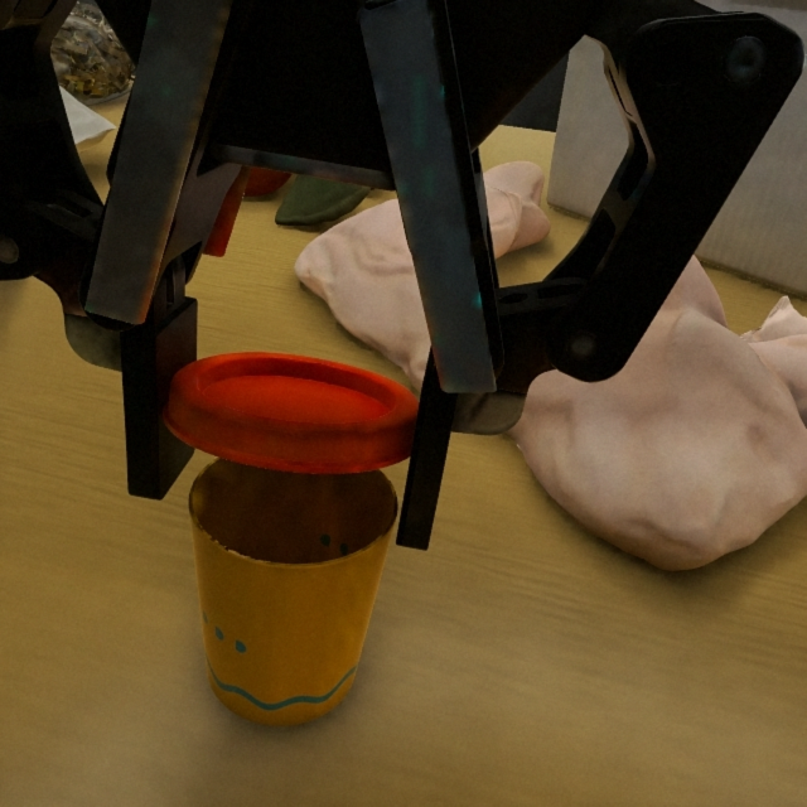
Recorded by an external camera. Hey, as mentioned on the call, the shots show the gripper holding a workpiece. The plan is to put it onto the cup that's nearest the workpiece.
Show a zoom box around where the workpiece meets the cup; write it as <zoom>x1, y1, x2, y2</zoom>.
<zoom>70, 250, 520, 700</zoom>
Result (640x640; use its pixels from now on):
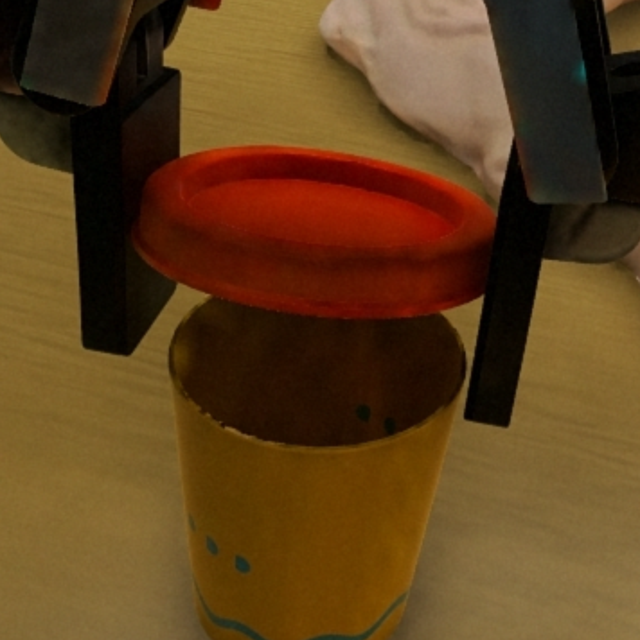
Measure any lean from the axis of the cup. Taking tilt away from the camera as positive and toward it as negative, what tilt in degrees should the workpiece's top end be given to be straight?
-12°
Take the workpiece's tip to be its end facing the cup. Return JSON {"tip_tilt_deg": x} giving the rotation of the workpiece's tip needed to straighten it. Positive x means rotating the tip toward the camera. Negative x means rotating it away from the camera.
{"tip_tilt_deg": -12}
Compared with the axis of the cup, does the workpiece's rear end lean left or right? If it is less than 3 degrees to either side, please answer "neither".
Right
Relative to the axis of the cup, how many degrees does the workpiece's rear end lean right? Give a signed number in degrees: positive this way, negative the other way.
4
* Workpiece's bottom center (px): [320, 245]
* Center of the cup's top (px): [318, 349]
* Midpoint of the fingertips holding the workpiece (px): [309, 367]
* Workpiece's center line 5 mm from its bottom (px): [323, 213]
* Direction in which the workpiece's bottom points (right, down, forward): [-0.13, 0.94, 0.31]
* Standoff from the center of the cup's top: 19 mm
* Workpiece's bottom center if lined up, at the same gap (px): [320, 244]
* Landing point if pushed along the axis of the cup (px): [318, 351]
